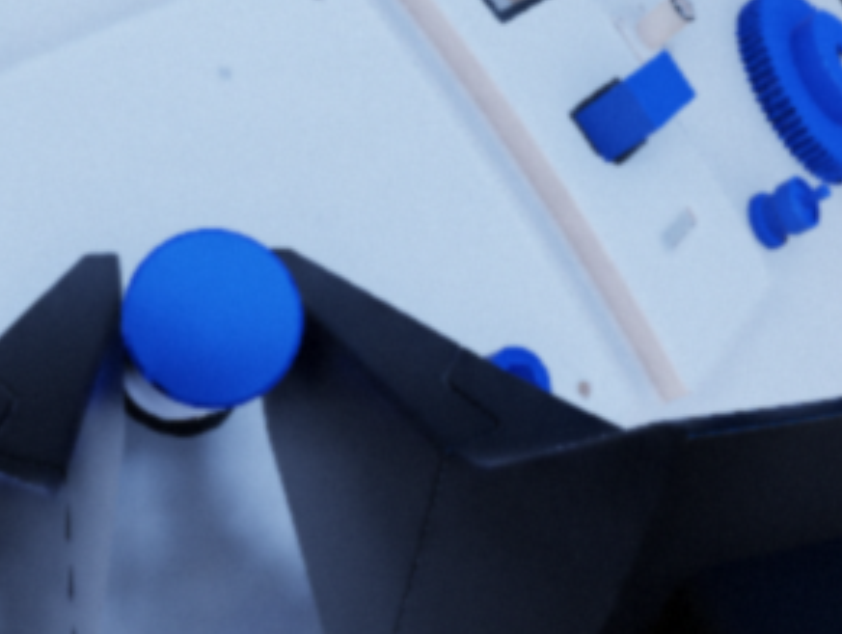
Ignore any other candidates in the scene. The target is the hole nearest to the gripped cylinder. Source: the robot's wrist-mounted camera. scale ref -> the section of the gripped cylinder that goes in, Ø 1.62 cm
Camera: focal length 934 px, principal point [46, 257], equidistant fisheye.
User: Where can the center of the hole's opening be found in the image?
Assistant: [178, 364]

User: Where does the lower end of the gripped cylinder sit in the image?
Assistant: [176, 362]

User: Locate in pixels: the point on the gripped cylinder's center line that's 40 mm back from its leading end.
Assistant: [201, 328]

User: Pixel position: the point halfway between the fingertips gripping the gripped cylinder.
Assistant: [173, 294]

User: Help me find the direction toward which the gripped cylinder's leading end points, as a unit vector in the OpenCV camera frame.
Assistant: [0.08, 0.19, 0.98]

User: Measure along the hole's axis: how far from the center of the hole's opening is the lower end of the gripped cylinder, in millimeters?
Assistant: 7 mm

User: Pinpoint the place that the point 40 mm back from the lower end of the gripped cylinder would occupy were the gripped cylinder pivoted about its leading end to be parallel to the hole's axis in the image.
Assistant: [300, 270]

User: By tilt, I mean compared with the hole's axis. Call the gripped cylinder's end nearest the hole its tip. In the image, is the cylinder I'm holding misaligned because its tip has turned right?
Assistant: Yes

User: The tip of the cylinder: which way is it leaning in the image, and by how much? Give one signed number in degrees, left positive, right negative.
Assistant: -15°

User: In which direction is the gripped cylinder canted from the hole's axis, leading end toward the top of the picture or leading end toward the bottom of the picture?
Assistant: Up

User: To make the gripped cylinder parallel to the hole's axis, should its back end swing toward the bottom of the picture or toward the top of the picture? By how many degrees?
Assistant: Up, 9°

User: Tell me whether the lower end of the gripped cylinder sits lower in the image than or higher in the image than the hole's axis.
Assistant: Lower

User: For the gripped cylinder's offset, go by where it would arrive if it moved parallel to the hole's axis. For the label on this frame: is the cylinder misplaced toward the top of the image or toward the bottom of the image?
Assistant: Bottom

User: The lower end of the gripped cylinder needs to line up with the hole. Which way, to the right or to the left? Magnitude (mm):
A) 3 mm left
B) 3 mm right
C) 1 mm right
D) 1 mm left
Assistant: B
